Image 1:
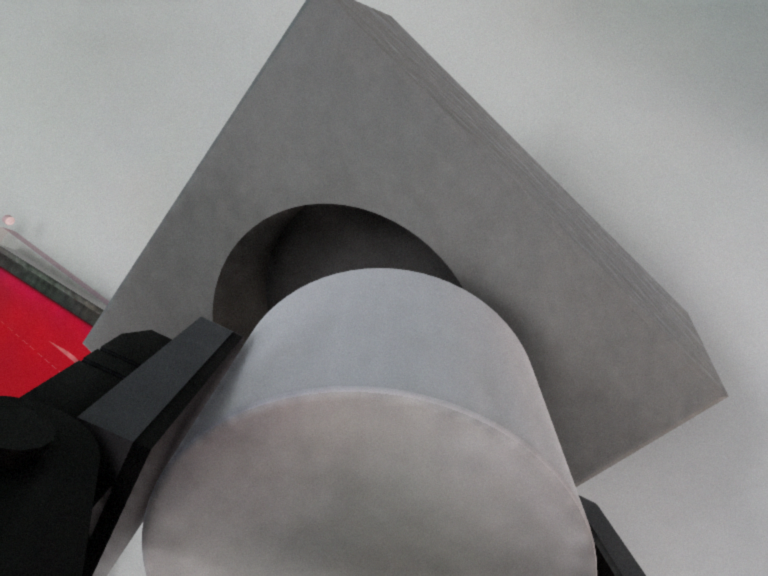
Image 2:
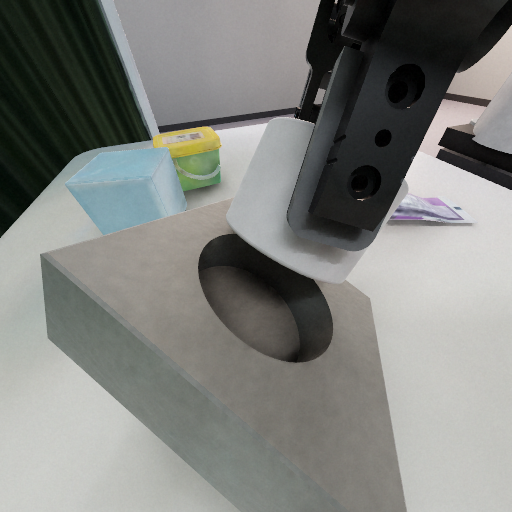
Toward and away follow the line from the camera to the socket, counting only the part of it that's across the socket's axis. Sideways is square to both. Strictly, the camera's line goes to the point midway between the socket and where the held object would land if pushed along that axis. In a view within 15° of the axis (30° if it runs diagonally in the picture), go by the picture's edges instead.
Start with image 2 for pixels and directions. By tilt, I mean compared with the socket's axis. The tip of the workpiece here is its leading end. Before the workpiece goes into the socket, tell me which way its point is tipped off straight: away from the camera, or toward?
Toward
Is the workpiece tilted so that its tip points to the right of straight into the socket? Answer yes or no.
yes
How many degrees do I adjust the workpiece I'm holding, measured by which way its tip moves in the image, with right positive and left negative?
-8°
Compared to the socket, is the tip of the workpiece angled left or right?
Right.
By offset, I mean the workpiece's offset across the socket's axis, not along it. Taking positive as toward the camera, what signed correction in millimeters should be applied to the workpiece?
+12.9 mm
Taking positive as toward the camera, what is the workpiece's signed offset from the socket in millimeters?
-12.9 mm
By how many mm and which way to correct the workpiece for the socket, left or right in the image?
5.9 mm right
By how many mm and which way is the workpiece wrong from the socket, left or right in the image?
5.9 mm left
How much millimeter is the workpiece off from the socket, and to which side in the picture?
5.9 mm to the left
